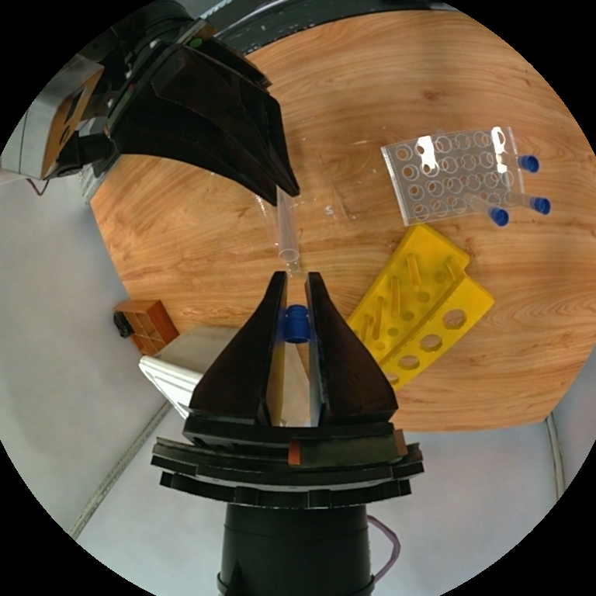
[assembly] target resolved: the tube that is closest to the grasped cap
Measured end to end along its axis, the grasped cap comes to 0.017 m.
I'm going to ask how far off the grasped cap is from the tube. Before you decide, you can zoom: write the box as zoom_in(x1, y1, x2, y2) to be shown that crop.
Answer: zoom_in(200, 210, 380, 390)
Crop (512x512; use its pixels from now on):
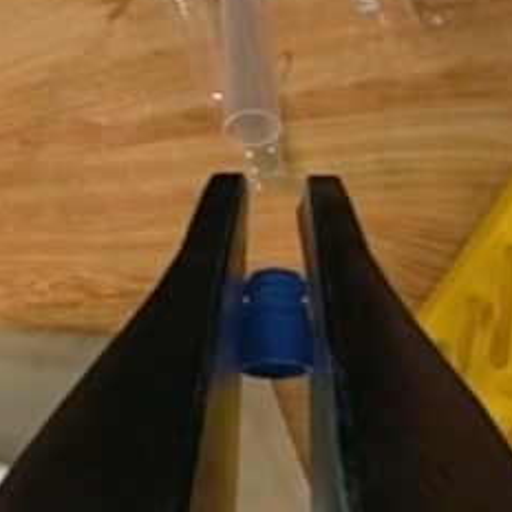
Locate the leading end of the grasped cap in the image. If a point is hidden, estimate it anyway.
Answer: [275, 277]
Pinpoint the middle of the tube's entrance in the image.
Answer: [252, 129]
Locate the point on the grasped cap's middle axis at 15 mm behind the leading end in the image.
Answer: [275, 360]
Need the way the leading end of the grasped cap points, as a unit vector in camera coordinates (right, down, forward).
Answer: [-0.01, -0.91, 0.42]
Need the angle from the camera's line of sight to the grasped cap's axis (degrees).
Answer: 68 degrees
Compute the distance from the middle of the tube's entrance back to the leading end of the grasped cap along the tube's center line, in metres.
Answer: 0.035 m
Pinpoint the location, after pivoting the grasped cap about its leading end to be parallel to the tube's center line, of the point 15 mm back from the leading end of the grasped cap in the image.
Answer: [281, 360]
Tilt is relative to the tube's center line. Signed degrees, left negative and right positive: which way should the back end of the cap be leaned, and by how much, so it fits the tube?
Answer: +4°
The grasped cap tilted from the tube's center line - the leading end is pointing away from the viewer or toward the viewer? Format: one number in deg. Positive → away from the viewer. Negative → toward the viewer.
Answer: -1
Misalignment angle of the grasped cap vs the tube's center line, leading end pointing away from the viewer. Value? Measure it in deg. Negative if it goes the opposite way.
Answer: -1
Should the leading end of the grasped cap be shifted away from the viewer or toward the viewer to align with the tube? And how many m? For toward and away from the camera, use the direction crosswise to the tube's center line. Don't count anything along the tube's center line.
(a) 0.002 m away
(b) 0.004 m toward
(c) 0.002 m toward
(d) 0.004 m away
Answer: d
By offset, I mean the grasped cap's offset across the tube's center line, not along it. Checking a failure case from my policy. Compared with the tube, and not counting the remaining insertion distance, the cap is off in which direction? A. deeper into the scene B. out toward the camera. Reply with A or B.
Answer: B
